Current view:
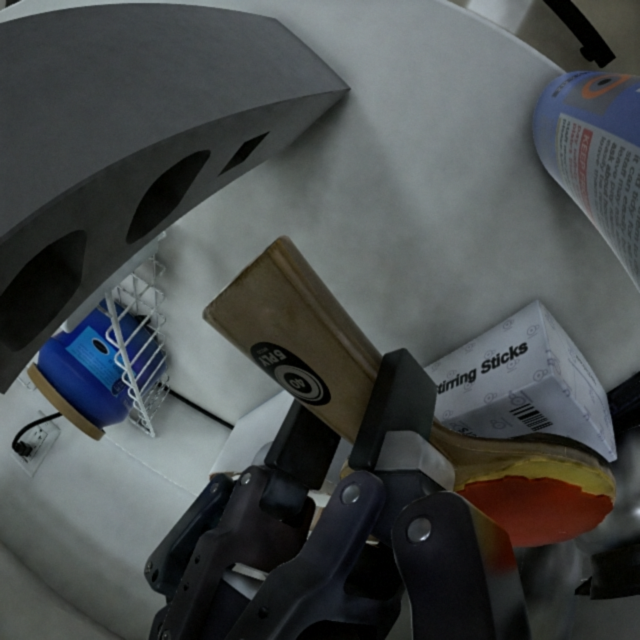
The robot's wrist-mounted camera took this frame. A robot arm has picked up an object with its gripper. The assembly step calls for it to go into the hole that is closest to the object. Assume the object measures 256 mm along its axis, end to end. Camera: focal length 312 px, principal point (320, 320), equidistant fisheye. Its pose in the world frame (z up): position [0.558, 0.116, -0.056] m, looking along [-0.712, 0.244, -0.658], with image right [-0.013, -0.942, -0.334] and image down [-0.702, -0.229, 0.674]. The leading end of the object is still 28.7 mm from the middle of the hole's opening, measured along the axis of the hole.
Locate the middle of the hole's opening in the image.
(165, 198)
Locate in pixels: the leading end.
(237, 273)
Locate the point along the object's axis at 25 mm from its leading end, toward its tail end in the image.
(298, 338)
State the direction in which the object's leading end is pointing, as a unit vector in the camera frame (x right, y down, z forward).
[-0.64, -0.71, -0.31]
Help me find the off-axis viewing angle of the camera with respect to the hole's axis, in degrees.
75
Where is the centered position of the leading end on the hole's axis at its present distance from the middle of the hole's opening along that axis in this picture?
(239, 272)
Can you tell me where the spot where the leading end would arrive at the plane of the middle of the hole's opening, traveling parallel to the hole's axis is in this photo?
(164, 200)
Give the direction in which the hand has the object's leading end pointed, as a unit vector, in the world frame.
[0.72, 0.69, -0.06]
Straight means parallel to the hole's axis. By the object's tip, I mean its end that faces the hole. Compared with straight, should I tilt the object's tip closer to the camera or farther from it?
Closer to the camera.
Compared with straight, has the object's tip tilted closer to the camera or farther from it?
Farther from the camera.
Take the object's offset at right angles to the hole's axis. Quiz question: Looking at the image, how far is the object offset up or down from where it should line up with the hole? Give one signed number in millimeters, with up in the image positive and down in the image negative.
-1 mm
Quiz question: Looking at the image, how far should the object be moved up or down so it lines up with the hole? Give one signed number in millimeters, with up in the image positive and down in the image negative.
+1 mm
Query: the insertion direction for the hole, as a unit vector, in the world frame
[0.72, 0.69, 0.00]
